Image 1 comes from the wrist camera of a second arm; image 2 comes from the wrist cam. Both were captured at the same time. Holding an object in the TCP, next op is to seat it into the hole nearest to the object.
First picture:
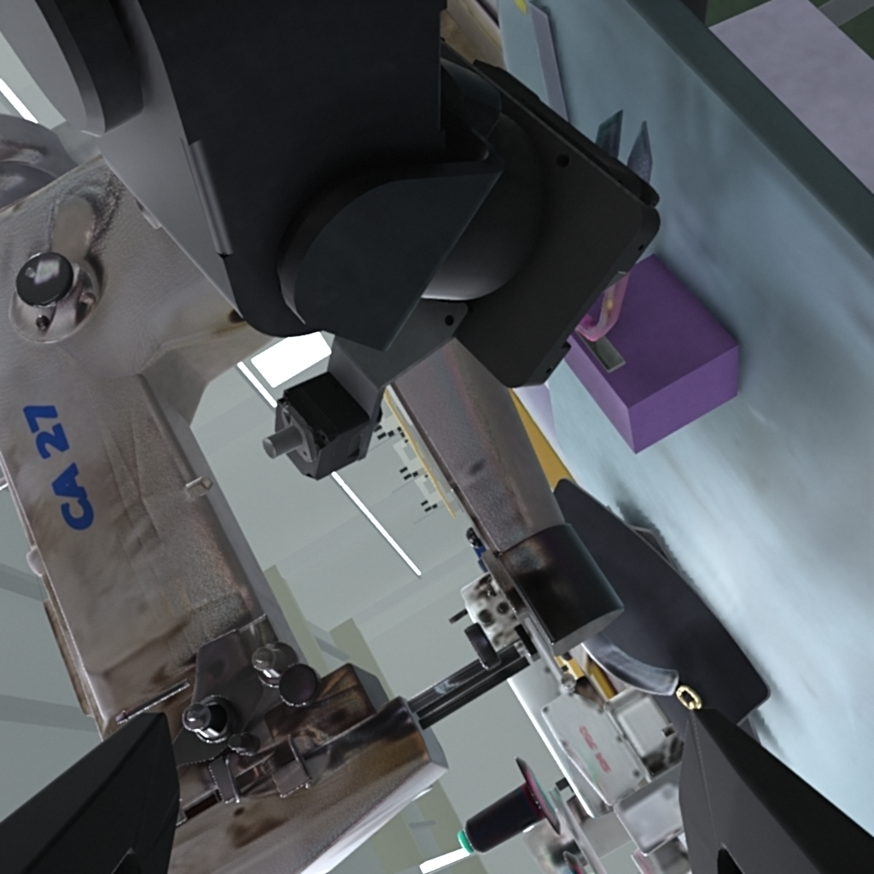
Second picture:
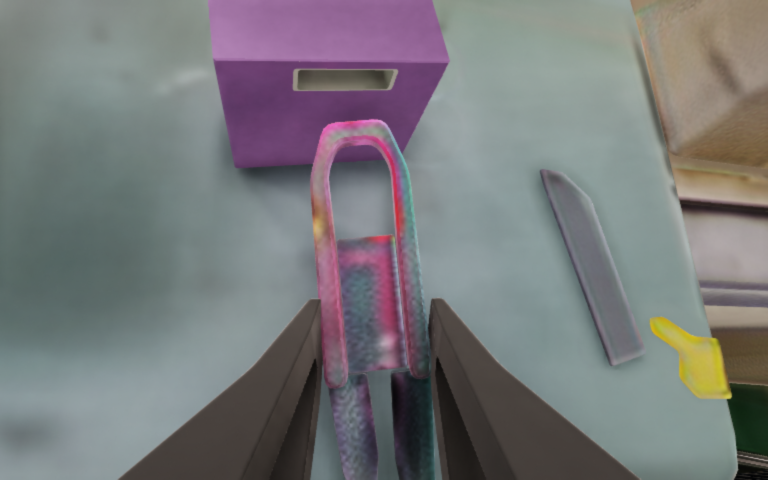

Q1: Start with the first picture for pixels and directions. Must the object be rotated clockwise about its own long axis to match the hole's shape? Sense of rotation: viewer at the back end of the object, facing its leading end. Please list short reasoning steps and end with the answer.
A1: Across its leading end, its midline runs from (572, 318) to (599, 340)
Matched to the hole, that would run from (576, 316) to (595, 341)
So it's rolled about 13° counterclockwise
Answer: yes
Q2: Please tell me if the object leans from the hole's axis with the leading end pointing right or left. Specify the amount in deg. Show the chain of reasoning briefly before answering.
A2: Leading end at (585, 329)
50 mm back along its center line: (603, 240)
If it were straight, that would be at (569, 253)
The difference has a component of 35.8 px right
At about 2.61 px/mm, that's 35.8 / 2.61 = 13.7 mm
Its back end leans asin(13.7 / 50) = 16° that way, so its leading end points left
Answer: left, 16 degrees
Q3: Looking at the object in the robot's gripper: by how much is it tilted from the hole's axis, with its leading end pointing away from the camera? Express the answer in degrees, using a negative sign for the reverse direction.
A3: -5
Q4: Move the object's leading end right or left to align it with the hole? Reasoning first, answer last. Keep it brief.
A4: Leading end at (585, 329), hole at (599, 345)
Gap along the axis ≈ 18.8 mm
Pushed straight in, it lands at (591, 353)
Its miss has a component of 10.0 px left
Scale that way ≈ 2.25 px/mm
Offset = 10.0 / 2.25 = 4.4 mm
Answer: right
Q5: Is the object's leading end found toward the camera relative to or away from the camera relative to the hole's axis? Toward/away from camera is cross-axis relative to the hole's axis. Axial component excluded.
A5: toward
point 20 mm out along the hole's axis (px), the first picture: (594, 319)
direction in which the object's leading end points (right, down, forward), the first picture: [-0.01, 0.60, 0.80]
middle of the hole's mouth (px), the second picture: (345, 80)
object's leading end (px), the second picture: (354, 124)
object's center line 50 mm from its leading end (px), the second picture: (372, 311)
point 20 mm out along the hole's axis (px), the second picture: (357, 139)
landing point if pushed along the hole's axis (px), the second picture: (343, 66)
